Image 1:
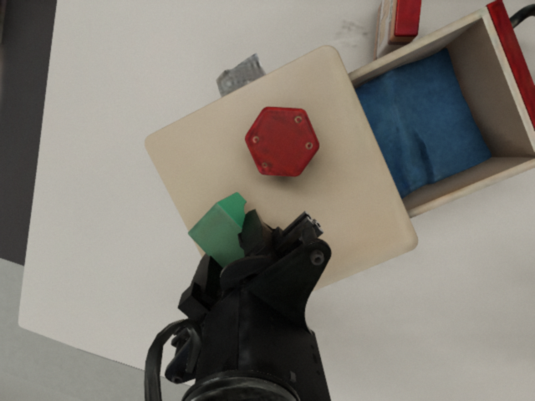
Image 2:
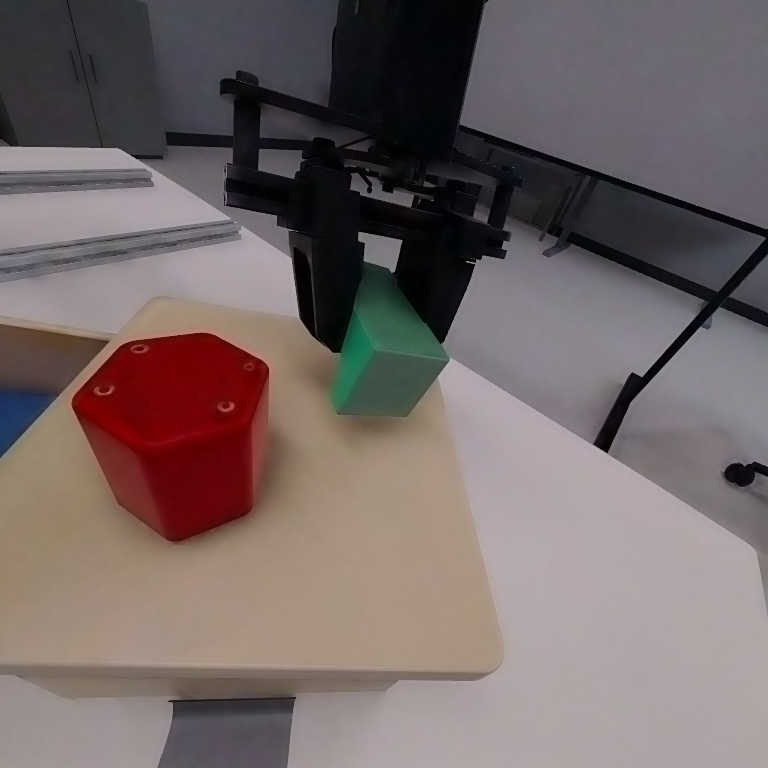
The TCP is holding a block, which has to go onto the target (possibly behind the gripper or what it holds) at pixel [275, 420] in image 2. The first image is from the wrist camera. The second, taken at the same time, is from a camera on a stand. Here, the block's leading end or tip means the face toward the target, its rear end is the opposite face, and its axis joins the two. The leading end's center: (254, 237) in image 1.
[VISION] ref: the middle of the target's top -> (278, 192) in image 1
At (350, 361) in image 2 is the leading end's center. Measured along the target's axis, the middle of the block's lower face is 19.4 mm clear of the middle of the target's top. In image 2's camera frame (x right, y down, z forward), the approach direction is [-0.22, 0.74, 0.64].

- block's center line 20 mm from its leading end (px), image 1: (243, 249)
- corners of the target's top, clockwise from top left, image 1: (140, 138), (333, 38), (424, 249), (232, 325)
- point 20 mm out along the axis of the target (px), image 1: (276, 196)
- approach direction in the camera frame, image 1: [0.11, -0.13, 0.99]
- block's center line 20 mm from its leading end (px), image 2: (370, 321)
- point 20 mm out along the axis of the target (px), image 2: (277, 382)
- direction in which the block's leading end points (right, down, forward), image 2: [-0.42, 0.71, 0.57]
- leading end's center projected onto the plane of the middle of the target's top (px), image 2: (343, 395)
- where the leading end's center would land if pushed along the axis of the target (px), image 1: (258, 231)
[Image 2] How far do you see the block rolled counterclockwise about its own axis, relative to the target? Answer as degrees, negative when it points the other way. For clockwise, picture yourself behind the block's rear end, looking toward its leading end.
+19.5
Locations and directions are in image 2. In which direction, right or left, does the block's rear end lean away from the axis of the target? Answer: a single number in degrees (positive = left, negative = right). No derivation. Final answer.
-12.6
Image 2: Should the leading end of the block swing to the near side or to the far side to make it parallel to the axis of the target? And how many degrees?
1.4 degrees to the far side
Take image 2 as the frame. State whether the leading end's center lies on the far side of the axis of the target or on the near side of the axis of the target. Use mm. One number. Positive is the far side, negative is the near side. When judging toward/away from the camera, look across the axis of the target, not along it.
+18
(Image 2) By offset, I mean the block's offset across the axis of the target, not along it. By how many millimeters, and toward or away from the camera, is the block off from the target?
18 mm away from the camera.
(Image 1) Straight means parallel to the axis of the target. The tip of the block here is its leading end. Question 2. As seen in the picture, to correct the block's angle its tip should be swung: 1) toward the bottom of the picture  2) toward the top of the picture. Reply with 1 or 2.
1
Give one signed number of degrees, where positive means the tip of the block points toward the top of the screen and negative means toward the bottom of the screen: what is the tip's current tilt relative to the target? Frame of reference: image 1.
6.9
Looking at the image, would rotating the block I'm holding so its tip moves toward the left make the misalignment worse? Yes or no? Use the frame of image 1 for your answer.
No
